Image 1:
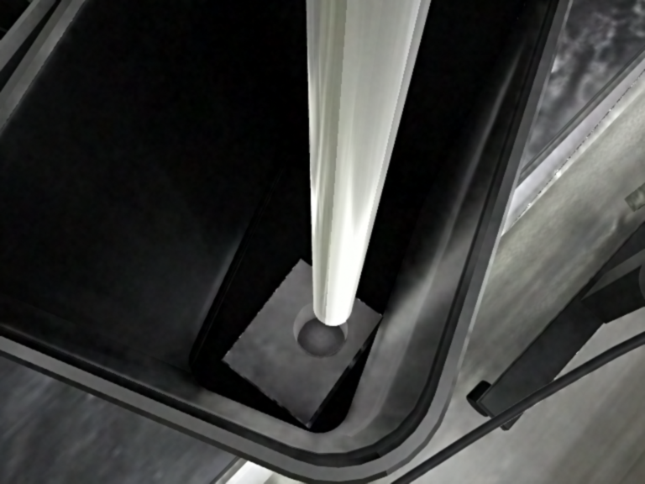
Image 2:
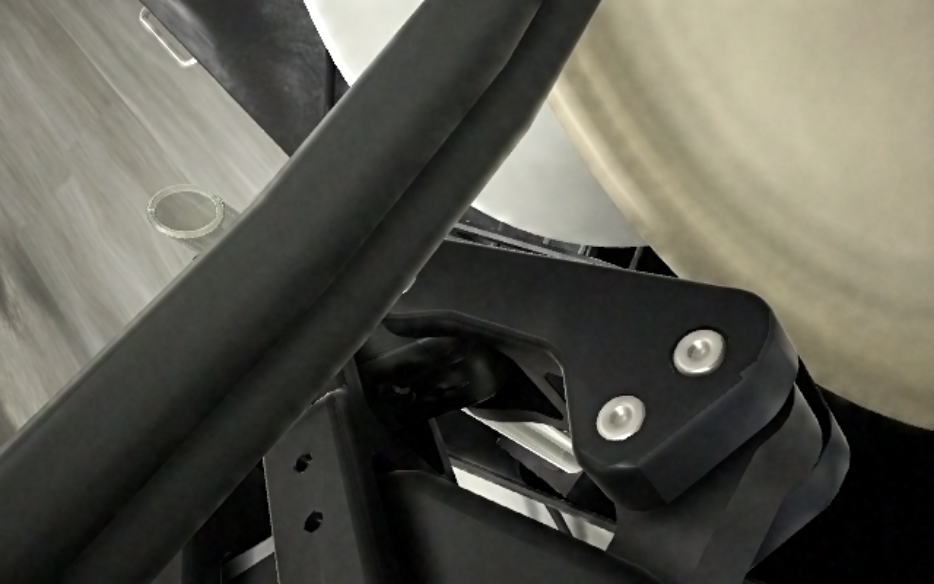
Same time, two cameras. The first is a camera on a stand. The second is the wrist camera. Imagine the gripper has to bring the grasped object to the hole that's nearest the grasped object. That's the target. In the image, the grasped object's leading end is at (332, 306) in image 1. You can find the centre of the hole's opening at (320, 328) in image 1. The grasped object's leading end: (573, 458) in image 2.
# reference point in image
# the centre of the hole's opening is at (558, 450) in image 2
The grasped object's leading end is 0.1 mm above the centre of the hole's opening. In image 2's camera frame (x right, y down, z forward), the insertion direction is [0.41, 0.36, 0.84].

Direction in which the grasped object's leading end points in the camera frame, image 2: [0.41, 0.35, 0.84]
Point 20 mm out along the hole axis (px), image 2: (537, 436)
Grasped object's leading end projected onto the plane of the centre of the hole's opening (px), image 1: (332, 306)
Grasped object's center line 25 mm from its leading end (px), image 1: (335, 280)

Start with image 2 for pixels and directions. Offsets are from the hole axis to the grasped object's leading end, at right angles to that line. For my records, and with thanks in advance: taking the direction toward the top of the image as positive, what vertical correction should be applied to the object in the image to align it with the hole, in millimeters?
+4 mm

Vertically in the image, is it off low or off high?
Low

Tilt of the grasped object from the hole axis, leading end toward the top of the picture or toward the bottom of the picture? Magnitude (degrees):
1° up
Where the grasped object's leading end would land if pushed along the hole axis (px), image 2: (573, 458)

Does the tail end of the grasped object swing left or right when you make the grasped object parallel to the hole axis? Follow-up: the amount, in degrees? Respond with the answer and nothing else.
0°
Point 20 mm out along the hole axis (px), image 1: (319, 311)

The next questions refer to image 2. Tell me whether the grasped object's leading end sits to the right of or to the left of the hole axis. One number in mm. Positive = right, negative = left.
6

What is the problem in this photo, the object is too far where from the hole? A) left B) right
B

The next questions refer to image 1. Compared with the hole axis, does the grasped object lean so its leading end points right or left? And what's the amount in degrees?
1° left
